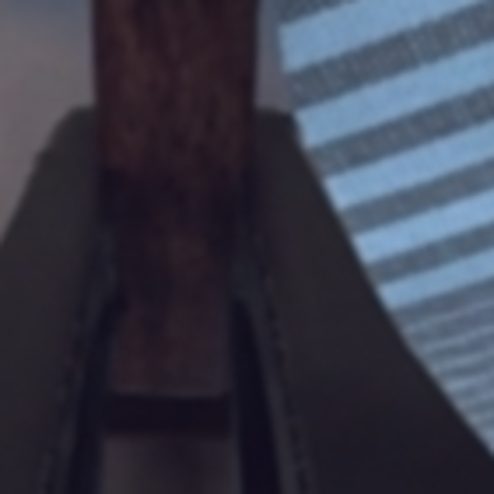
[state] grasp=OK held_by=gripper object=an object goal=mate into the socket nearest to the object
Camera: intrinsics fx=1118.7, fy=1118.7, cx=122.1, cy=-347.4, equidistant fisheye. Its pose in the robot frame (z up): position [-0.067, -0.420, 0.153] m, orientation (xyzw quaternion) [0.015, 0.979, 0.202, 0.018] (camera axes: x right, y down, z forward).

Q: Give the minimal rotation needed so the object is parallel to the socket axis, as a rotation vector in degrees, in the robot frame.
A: [0, 0, 1]

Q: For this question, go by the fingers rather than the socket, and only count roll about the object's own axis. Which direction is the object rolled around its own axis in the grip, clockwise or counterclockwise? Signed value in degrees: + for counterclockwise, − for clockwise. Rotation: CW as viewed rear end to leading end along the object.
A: -2.5

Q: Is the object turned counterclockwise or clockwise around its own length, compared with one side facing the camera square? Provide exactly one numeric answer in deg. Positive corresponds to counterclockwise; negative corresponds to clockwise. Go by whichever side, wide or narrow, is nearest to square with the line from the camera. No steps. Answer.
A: -1.9

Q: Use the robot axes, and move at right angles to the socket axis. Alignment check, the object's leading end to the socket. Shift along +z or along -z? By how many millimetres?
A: 2.7 mm -z

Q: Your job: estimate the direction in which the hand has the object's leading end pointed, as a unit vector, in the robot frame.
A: [0.02, 1.00, 0.00]

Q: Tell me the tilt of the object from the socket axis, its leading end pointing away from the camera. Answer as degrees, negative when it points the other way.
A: 0.2

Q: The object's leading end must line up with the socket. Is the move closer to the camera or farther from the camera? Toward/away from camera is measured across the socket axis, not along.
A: farther

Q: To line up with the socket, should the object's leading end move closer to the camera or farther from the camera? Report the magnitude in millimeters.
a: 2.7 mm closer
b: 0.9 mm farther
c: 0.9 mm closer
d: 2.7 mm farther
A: d

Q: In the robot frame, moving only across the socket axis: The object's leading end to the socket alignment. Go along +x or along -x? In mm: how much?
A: 0.2 mm -x

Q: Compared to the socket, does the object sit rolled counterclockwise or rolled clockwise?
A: clockwise

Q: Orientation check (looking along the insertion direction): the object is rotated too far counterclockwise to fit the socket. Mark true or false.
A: False

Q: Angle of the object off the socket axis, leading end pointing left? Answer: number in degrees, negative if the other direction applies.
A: 1.0

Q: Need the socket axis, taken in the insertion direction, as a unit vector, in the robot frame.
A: [0.00, 1.00, 0.00]
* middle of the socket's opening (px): (173,371)
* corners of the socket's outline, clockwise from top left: (89,314), (257,311), (265,430), (82,433)
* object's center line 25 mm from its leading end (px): (173,231)
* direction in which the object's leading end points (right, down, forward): [0.02, 0.92, 0.40]
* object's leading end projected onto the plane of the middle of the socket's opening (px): (171,391)
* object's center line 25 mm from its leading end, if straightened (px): (168,231)
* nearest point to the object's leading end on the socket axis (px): (173,340)
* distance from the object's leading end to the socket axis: 2.7 mm
